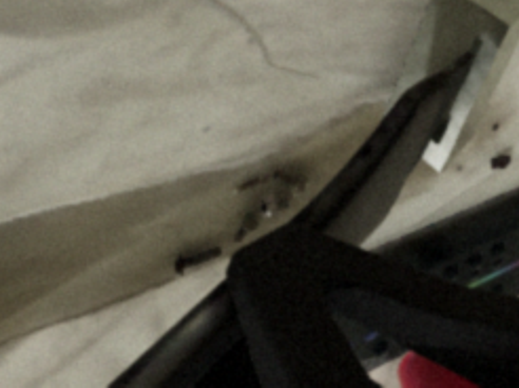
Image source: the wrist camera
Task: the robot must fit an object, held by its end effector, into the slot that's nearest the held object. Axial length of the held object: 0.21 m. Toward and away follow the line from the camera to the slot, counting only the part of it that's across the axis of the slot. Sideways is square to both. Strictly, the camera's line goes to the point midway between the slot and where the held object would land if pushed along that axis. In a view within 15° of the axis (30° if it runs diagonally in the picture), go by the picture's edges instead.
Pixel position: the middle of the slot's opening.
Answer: (456, 92)
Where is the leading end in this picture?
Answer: (445, 105)
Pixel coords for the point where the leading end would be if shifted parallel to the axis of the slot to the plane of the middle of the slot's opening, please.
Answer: (457, 93)
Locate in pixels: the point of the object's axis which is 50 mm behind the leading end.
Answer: (364, 183)
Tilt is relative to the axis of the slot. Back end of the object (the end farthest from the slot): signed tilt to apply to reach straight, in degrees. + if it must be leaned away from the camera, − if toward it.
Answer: 11°
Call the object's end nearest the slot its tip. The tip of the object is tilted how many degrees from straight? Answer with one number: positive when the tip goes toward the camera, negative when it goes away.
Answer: -11°
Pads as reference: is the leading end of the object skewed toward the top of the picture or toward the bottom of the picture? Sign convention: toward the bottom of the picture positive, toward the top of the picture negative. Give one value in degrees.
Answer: -4
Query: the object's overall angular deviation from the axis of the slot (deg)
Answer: 11°
